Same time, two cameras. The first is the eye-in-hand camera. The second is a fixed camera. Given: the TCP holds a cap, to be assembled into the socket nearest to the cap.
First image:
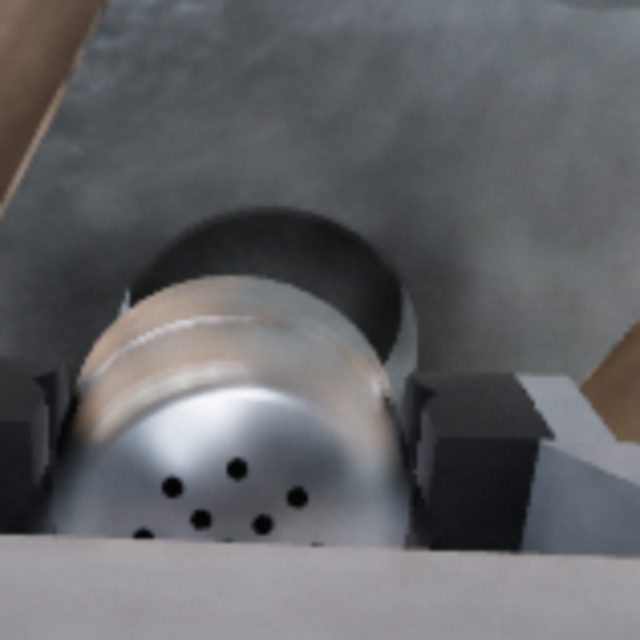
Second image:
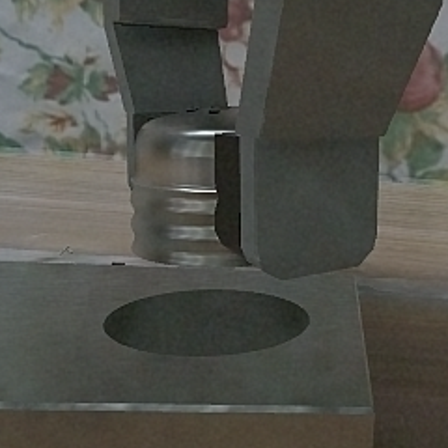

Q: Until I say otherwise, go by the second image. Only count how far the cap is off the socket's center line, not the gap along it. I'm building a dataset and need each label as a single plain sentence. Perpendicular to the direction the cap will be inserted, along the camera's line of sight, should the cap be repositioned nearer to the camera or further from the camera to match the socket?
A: It should be repositioned further from the camera.
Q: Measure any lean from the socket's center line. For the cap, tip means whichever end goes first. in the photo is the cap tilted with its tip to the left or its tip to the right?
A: right
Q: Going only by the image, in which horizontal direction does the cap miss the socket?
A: Rightward
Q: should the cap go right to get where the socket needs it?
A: no
